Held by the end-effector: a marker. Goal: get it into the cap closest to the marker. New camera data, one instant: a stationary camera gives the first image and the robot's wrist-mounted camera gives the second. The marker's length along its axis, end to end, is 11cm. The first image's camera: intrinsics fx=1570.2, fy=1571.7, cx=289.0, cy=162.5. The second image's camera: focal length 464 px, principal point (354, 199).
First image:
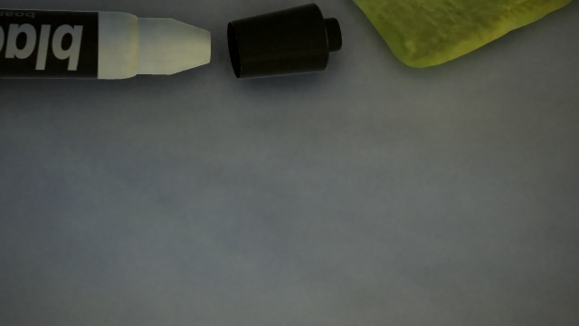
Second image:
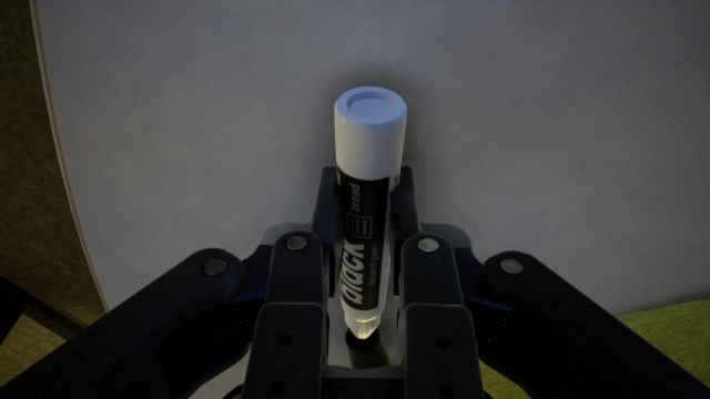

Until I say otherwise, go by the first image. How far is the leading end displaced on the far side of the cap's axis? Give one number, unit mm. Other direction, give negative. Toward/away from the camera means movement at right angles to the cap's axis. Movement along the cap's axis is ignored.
-0.6

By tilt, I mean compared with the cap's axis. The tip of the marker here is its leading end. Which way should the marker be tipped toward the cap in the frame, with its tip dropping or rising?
rising

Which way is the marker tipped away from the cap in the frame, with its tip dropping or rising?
dropping

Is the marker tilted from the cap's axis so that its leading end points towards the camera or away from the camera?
Towards

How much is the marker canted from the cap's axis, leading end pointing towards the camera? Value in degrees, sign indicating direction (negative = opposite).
+5
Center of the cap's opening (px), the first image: (234, 50)
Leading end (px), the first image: (209, 47)
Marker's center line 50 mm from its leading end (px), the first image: (12, 43)
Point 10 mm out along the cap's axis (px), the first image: (197, 56)
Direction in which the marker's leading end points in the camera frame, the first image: [0.99, 0.01, 0.14]
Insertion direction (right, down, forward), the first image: [0.96, -0.17, 0.20]
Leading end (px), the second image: (362, 330)
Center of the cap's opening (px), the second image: (362, 335)
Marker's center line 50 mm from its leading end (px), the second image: (365, 254)
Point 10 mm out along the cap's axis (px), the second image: (358, 322)
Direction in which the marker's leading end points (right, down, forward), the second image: [-0.01, 0.72, 0.70]
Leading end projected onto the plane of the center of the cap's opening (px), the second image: (364, 338)
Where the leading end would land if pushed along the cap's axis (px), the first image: (234, 43)
